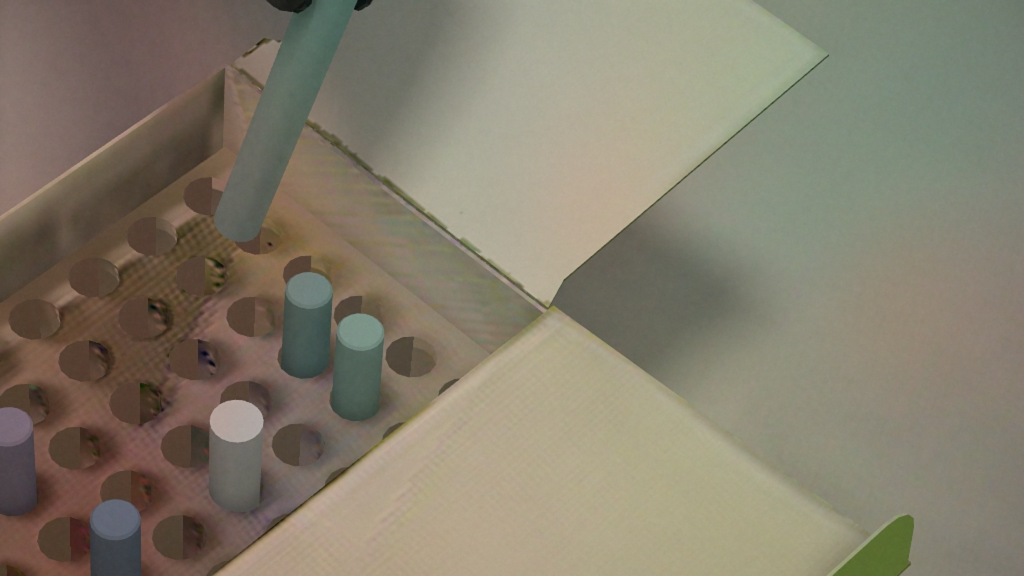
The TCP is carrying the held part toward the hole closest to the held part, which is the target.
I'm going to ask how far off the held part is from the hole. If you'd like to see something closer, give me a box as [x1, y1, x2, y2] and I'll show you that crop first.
[0, 110, 370, 480]
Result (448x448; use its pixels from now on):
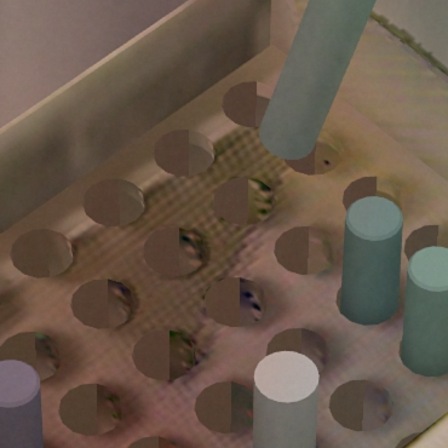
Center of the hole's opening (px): [305, 250]
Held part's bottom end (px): [285, 139]
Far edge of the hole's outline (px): [306, 225]
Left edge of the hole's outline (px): [273, 249]
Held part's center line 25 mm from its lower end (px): [332, 25]
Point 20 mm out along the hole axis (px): [308, 158]
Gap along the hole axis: 22.1 mm
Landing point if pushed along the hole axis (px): [282, 241]
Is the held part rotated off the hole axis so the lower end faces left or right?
Left
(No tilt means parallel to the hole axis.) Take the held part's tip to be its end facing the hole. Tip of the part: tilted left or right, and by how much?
Left by 13°
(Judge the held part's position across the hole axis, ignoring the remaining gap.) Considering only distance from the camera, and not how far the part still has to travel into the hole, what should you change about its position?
Move it closer to the camera
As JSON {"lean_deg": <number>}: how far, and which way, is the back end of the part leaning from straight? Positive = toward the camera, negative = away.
{"lean_deg": 2}
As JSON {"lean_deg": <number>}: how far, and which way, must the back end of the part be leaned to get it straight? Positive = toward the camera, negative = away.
{"lean_deg": -2}
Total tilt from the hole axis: 13°
